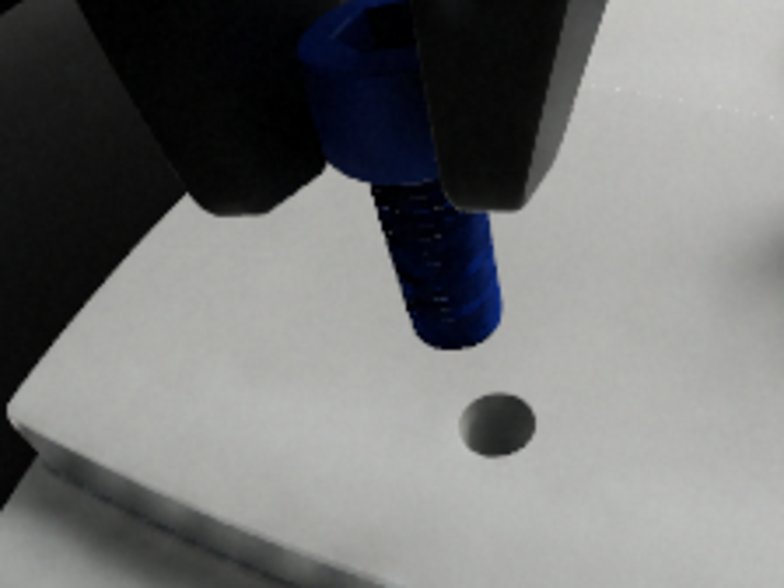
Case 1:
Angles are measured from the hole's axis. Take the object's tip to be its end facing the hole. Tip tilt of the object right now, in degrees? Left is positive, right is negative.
-2°

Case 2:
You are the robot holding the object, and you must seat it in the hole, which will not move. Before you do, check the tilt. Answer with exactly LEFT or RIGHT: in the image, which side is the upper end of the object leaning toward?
LEFT

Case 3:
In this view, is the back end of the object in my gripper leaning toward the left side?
Yes

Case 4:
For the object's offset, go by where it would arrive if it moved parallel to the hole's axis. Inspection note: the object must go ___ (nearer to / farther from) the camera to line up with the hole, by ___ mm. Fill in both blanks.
Farther from, 4.9 mm

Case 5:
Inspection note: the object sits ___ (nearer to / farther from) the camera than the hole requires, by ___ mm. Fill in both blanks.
Nearer to, 4.9 mm

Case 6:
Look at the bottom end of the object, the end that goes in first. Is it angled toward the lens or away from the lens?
away

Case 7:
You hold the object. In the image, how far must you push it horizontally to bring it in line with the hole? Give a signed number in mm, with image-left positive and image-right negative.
-1.9 mm

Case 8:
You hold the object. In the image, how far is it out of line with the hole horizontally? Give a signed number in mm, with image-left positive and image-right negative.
+1.9 mm
